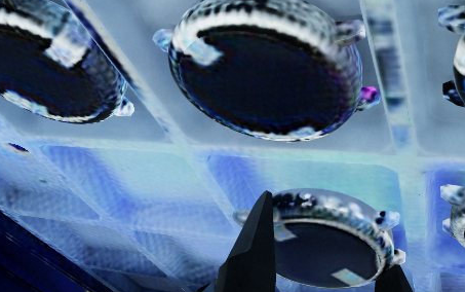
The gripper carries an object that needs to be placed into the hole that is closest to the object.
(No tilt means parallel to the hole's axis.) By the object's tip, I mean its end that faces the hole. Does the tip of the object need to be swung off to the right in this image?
Yes.
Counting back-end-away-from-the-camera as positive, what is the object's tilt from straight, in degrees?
-8 degrees
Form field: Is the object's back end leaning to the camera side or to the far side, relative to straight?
The back end leans 8° to the camera side.
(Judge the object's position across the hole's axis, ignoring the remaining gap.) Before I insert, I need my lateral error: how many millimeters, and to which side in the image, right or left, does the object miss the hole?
3.5 mm, right
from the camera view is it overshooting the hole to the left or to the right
to the right
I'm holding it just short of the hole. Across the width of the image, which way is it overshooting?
To the right.
